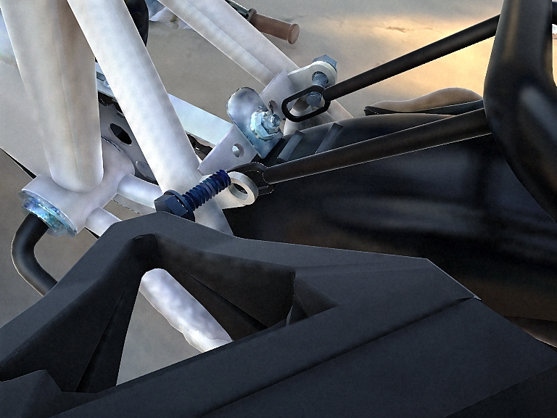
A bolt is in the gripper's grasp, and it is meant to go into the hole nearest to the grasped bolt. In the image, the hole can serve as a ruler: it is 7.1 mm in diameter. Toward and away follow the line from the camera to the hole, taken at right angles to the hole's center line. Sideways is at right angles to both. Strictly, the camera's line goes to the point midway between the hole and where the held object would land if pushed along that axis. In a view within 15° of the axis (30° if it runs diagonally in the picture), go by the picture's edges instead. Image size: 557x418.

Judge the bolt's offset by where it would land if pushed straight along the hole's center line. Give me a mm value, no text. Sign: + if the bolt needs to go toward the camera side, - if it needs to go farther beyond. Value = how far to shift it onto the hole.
-5.5
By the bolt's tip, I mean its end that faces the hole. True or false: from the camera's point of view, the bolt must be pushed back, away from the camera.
True
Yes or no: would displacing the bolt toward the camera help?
No
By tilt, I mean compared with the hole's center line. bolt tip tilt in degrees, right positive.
14
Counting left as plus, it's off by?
5.9 mm
